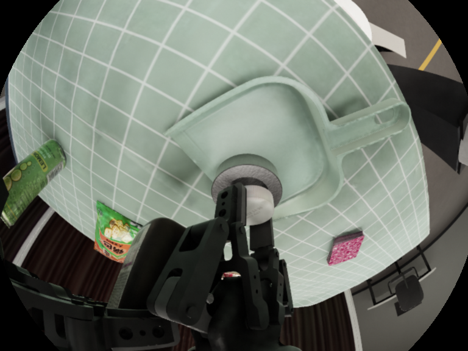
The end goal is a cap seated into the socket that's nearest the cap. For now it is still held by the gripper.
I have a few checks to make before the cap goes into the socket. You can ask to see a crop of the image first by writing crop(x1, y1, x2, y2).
crop(200, 140, 300, 240)
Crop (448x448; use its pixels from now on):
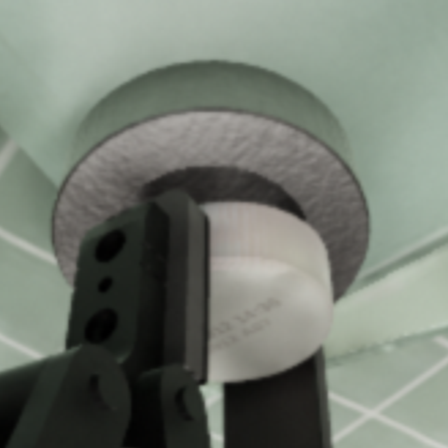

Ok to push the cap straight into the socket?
Not yet. Tilt the cap's rear end 8 deg towards the camera, pivoting on its leading end. Shift the cap 3.5 mm left. Then guide it straight in.

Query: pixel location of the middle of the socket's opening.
(210, 246)

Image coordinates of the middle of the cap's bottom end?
(227, 268)

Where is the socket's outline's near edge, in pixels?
(208, 165)

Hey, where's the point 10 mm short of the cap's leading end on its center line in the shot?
(228, 308)

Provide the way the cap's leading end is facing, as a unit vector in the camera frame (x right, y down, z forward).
[0.04, -0.69, 0.72]

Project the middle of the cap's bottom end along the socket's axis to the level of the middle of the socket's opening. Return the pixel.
(227, 245)
